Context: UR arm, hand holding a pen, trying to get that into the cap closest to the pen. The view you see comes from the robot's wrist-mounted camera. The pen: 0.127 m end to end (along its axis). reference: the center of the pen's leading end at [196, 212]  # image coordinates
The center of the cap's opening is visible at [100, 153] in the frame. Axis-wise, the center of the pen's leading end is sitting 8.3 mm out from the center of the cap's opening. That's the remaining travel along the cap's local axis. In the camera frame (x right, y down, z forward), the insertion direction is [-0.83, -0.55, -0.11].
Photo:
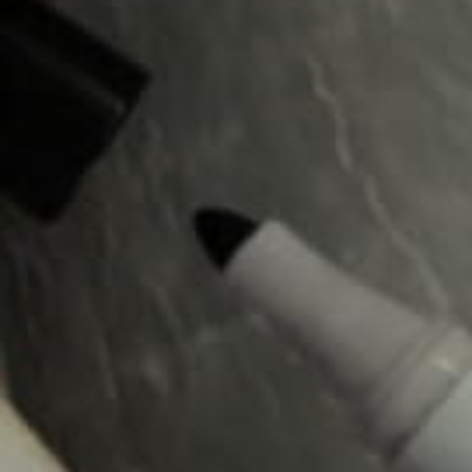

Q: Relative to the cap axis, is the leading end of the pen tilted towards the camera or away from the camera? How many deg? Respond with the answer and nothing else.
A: Away, 13 degrees
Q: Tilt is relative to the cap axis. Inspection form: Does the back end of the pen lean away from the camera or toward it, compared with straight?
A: The back end leans 13° toward the camera.
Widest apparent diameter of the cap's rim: 167 px
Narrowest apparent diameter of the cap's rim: 5 px
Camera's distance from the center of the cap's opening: 16.3 cm
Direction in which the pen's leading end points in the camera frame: [-0.77, -0.63, 0.11]
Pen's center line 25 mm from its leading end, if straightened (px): [468, 392]
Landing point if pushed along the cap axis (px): [103, 150]
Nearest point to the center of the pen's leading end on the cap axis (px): [195, 215]
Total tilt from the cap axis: 14 degrees
